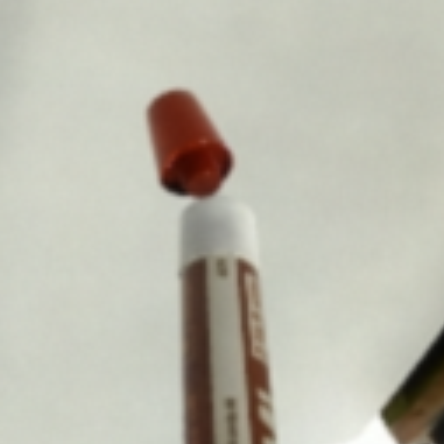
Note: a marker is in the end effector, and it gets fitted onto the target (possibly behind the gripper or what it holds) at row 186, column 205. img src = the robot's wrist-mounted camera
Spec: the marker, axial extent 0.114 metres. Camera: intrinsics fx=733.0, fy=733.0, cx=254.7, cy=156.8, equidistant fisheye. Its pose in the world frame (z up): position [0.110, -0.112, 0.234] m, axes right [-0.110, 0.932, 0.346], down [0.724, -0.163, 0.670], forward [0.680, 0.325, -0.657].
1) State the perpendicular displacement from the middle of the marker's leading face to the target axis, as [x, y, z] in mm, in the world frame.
[-3.1, -0.1, 0.0]

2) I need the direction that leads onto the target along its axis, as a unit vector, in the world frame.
[0.00, 0.00, -1.00]

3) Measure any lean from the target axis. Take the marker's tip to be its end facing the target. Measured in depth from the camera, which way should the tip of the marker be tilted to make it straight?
Toward the camera

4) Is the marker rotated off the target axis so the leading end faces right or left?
right

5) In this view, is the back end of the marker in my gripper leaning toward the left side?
Yes
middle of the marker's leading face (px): (216, 222)
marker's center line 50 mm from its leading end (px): (227, 415)
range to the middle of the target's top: 17.4 cm
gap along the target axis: 9.1 mm
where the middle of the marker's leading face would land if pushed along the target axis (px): (204, 195)
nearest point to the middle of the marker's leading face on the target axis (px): (217, 213)
